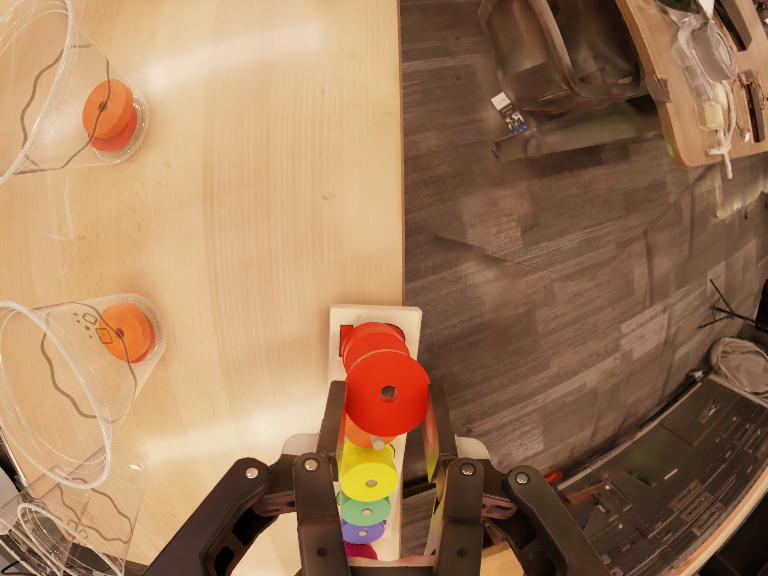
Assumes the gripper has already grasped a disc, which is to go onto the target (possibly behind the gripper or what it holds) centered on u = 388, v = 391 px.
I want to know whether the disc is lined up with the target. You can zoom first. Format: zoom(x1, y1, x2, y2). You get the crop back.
zoom(320, 300, 470, 450)
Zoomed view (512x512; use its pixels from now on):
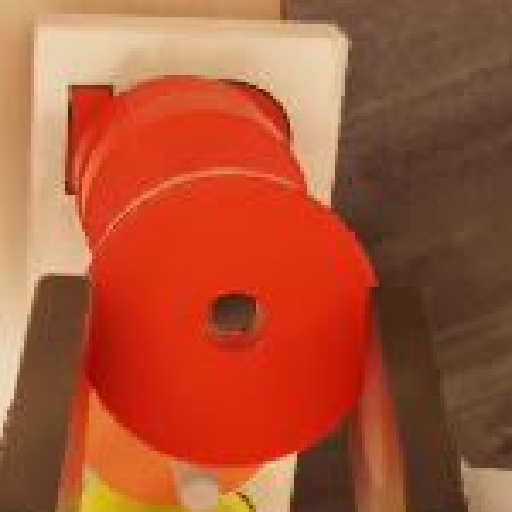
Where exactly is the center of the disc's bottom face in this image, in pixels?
[226, 309]
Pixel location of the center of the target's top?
[234, 311]
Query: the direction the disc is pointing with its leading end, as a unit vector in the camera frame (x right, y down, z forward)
[-0.04, 0.10, 0.99]
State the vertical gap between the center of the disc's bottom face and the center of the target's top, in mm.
8.4 mm
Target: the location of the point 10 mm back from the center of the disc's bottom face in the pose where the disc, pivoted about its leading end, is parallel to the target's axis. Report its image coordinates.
[239, 349]
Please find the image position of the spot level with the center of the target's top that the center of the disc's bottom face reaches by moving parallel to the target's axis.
[216, 279]
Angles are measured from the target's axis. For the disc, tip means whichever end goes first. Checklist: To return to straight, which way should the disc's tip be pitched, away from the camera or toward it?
The tip should be pitched 19° toward the camera.
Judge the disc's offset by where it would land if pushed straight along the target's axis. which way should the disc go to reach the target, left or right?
right
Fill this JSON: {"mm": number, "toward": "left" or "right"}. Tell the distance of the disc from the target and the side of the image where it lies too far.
{"mm": 0.9, "toward": "left"}
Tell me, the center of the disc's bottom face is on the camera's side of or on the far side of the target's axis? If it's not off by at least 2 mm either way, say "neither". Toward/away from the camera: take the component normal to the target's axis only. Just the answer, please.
camera's side
